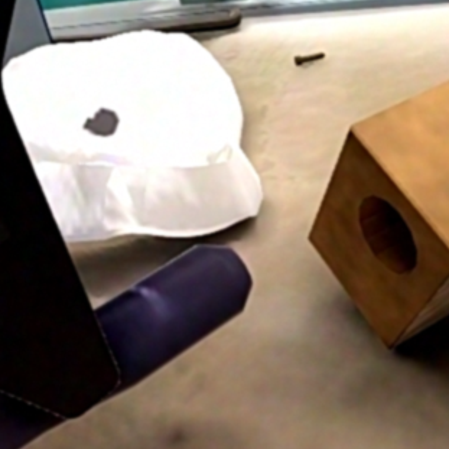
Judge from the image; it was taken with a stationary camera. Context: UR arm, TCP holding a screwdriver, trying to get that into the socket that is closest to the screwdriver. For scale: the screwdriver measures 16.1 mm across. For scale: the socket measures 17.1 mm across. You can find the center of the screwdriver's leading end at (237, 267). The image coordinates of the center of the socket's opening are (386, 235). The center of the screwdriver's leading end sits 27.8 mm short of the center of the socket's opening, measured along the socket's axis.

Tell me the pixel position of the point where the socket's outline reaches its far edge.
(367, 244)
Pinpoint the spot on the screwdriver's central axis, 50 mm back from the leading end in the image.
(7, 417)
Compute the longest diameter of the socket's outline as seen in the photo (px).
88 px
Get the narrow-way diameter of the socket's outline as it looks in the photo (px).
43 px
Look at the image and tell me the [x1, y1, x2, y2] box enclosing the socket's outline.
[358, 196, 416, 274]
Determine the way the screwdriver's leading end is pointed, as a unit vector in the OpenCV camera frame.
[0.82, -0.50, 0.29]
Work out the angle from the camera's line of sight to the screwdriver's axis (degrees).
73 degrees
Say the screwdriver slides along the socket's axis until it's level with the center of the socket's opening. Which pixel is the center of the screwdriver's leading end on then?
(353, 209)
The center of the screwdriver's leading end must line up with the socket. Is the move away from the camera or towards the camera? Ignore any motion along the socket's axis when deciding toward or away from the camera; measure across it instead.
Towards
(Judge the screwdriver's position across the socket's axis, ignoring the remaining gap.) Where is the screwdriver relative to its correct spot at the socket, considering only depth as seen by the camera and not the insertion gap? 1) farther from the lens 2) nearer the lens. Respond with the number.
1
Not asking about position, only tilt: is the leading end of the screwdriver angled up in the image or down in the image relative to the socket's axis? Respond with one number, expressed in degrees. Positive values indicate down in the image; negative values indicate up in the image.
-6
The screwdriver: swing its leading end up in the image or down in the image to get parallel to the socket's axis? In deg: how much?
Down, 6 degrees
